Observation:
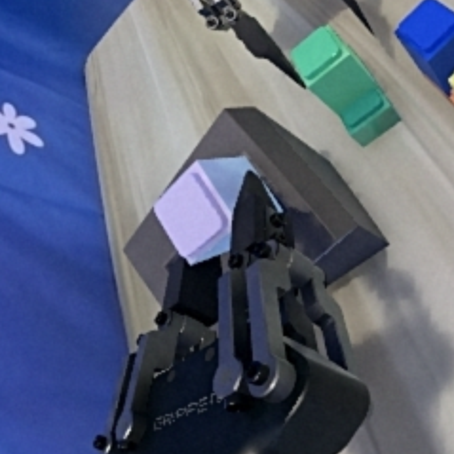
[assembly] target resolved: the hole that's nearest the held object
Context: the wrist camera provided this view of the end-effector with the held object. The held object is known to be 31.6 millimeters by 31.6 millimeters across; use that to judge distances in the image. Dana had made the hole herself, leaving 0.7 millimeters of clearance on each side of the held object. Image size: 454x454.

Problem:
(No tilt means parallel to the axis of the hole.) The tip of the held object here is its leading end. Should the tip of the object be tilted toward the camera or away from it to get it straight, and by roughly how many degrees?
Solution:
Toward the camera, 4°
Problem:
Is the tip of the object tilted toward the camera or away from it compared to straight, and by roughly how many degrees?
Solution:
Away from the camera, 4°
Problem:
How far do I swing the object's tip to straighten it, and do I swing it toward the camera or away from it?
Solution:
4°, toward the camera
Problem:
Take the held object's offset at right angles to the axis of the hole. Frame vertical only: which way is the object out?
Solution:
Toward the top
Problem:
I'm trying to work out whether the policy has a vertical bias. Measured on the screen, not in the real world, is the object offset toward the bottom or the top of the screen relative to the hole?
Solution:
Top
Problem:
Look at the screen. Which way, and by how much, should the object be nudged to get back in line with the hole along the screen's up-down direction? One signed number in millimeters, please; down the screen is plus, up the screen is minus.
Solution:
+2.3 mm
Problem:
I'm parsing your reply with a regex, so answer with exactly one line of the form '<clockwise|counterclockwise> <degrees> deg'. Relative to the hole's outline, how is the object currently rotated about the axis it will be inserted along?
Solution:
clockwise 5 deg
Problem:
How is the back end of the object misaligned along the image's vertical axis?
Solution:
Tilted up
